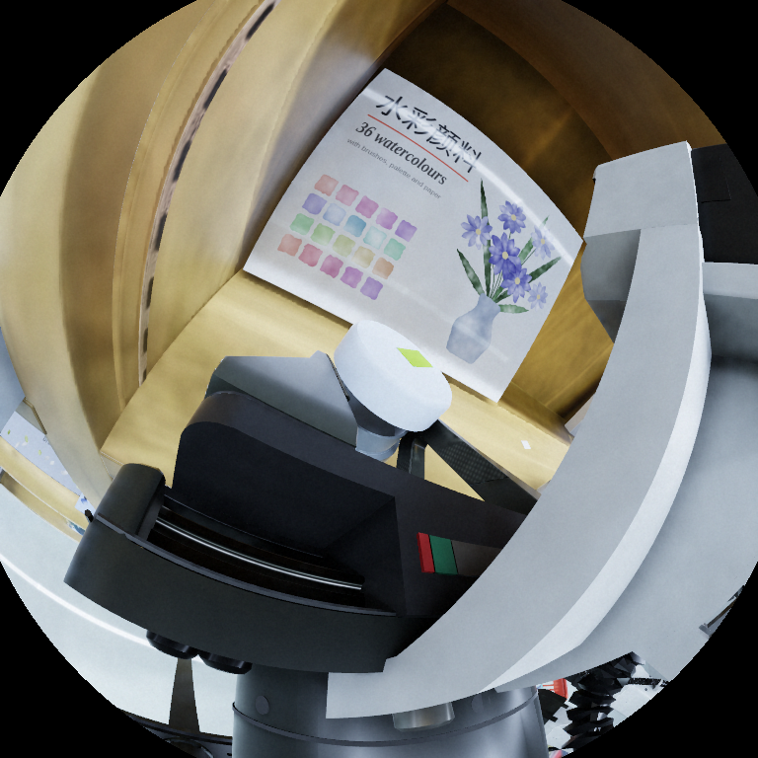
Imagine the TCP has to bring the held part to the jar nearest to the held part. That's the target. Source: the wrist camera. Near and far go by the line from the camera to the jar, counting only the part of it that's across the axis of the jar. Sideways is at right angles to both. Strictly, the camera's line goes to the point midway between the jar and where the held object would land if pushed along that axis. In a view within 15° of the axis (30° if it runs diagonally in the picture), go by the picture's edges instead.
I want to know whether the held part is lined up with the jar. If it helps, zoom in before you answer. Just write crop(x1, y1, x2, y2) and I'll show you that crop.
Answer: crop(260, 330, 480, 550)
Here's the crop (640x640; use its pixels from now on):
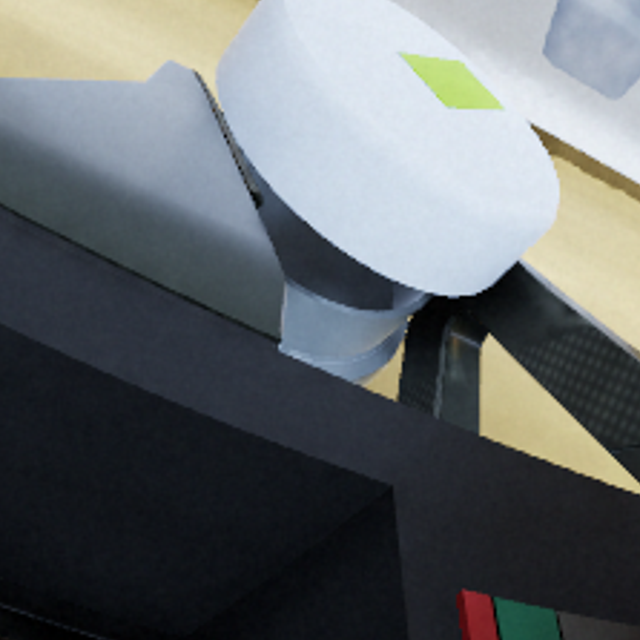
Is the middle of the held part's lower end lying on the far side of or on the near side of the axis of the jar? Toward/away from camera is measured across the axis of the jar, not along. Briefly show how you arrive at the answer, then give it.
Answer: Bottom at (363, 161), jar at (332, 198)
Gap along the axis ≈ 12.5 mm
Pushed straight on, it lands at (314, 217)
Its miss has a component of 25.9 px to the near side
Scale that way ≈ 4.18 px/mm
Offset = 25.9 / 4.18 = 6.2 mm
=> Near side
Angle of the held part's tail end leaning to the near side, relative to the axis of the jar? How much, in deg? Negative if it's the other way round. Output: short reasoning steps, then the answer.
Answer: If it were straight, the held part would be seen about 57° from end-on
It's seen about 65° from end-on
Its tail end leans 65 - 57 = 8° to the far side, so its bottom points to the near side
=> -8
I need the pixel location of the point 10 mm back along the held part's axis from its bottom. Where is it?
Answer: (410, 107)
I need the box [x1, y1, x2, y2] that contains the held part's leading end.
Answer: [213, 43, 497, 300]
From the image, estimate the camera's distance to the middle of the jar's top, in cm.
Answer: 12.4 cm
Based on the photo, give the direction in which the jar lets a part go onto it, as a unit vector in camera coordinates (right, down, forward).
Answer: [-0.55, 0.64, 0.54]
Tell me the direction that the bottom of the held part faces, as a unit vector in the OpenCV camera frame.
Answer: [-0.58, 0.70, 0.42]
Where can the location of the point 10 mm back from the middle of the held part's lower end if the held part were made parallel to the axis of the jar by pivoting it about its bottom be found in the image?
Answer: (408, 111)
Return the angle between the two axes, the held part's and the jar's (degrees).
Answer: 8°
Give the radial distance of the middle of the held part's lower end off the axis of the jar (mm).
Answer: 6.2 mm
